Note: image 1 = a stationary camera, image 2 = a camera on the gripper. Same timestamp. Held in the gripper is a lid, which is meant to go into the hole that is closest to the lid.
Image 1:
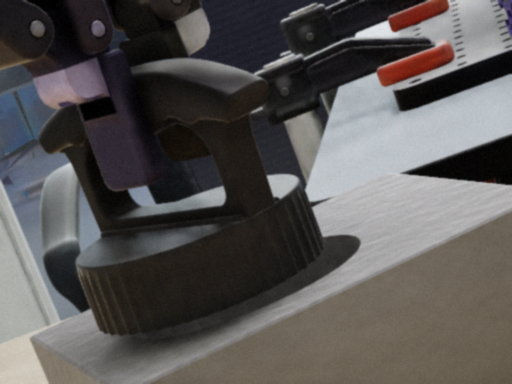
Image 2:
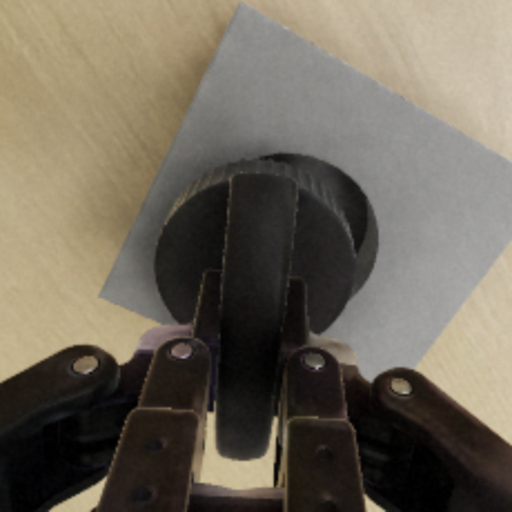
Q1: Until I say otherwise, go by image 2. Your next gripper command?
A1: Move the lid 11 mm right. Then push it straight in.
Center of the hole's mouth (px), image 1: (244,285)
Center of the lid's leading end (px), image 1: (211,285)
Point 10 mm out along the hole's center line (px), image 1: (232,254)
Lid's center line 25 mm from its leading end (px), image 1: (181,204)
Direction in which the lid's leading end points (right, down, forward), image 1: [0.34, 0.92, 0.18]
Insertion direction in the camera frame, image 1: [0.37, 0.92, 0.16]
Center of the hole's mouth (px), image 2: (286,243)
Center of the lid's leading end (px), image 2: (258,246)
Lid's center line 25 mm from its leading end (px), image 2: (255,280)
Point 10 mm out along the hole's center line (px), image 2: (287,254)
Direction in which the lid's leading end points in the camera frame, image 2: [-0.05, -0.39, 0.92]
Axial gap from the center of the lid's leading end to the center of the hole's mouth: 5 mm
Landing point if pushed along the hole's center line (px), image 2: (258,241)
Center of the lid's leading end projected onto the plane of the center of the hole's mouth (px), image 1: (218,301)
